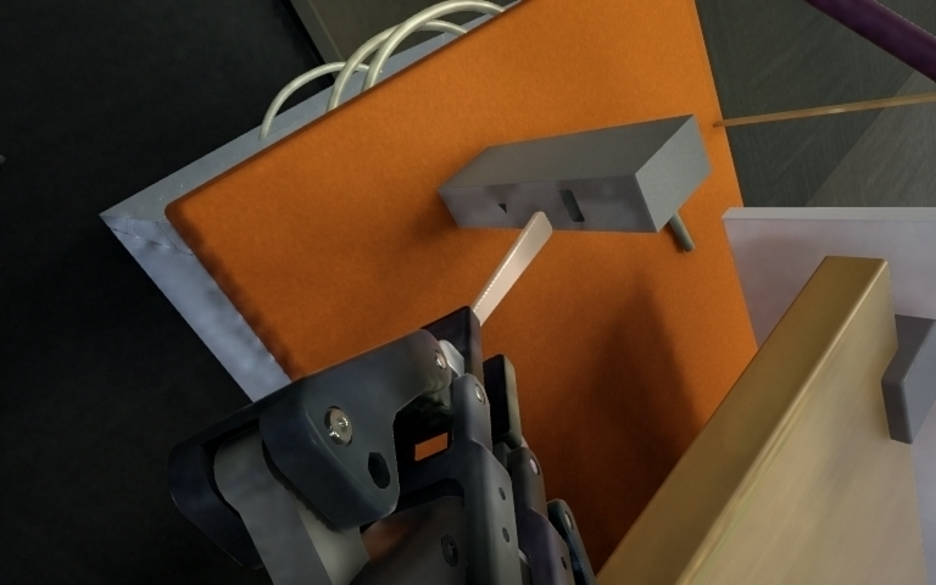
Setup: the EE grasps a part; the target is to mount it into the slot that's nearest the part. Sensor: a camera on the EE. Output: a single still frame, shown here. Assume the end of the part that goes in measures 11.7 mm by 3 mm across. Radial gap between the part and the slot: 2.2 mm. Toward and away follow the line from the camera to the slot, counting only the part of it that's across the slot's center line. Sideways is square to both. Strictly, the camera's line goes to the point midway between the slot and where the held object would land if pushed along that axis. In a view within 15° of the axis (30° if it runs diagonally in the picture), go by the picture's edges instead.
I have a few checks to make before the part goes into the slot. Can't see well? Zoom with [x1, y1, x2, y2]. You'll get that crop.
[440, 140, 610, 310]
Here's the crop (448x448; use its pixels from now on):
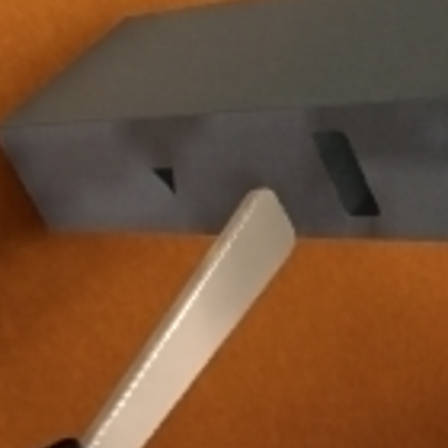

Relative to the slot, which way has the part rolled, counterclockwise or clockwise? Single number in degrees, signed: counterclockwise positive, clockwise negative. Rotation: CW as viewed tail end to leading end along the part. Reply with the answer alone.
+1

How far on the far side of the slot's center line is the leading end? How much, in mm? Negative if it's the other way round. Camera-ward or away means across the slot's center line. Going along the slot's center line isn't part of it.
+3.1

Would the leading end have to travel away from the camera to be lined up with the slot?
No

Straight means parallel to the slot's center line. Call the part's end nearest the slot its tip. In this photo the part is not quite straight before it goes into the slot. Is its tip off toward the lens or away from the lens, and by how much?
Away from the lens, 9°

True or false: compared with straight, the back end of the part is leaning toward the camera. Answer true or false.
true

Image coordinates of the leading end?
(278, 211)

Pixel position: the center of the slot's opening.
(345, 174)

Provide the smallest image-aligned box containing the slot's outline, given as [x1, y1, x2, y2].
[309, 129, 382, 216]

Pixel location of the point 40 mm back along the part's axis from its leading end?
(154, 382)

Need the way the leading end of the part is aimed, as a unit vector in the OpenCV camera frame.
[0.51, -0.67, 0.53]

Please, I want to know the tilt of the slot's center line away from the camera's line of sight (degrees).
53 degrees

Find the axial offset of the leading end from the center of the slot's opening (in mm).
11.8 mm

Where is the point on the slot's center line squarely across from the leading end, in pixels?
(301, 218)

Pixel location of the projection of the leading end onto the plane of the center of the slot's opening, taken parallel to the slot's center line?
(323, 167)

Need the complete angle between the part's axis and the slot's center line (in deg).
12 degrees

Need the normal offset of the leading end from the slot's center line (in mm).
4.5 mm
